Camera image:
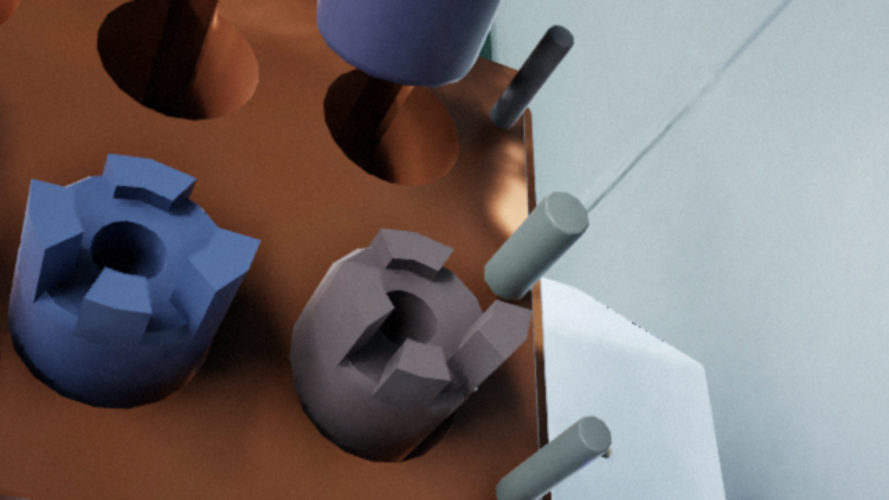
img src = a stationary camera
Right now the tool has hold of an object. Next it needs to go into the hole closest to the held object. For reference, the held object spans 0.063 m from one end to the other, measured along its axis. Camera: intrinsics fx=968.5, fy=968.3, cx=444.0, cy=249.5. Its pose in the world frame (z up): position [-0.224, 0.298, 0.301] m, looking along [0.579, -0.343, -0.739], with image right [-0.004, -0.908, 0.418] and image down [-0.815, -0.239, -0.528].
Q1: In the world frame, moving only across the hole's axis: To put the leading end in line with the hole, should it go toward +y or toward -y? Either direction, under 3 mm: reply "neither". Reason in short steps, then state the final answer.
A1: Move to the right ≈ 7.0 mm, along [-0.33, -0.94, 0.00]
Move further from the camera ≈ 5.3 mm, along [0.94, -0.33, 0.00]
y: 7.0 × -0.94 + 5.3 × -0.33 = -8.3 mm
Final answer: -y

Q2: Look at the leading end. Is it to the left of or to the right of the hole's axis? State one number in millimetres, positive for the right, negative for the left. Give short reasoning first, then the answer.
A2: Leading end at (393, 40), hole at (393, 117)
Gap along the axis ≈ 20.9 mm
Pushed straight in, it lands at (352, 114)
Its miss has a component of 36.2 px to the left
Scale that way ≈ 5.16 px/mm
Offset = 36.2 / 5.16 = 7.0 mm
Final answer: -7.0

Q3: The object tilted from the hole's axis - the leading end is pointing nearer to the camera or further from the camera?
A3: nearer

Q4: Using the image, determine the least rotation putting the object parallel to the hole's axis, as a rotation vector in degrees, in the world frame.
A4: [4, -11, 0]

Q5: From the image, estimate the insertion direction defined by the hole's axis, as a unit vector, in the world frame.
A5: [0.00, 0.00, -1.00]

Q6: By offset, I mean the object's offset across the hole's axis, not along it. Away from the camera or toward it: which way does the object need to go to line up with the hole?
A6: away

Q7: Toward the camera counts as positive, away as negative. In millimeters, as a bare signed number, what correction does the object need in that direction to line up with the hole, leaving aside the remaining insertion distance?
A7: -5.3

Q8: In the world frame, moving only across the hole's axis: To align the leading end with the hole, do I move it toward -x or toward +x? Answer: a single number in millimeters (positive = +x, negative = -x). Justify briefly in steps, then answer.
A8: Move to the right ≈ 7.0 mm, along [-0.33, -0.94, 0.00]
Move further from the camera ≈ 5.3 mm, along [0.94, -0.33, 0.00]
x: 7.0 × -0.33 + 5.3 × 0.94 = 2.7 mm
Final answer: 2.7
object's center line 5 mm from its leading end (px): (402, 16)
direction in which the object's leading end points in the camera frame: [-0.34, 0.69, 0.64]
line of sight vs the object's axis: 60 degrees
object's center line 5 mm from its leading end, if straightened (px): (404, 20)
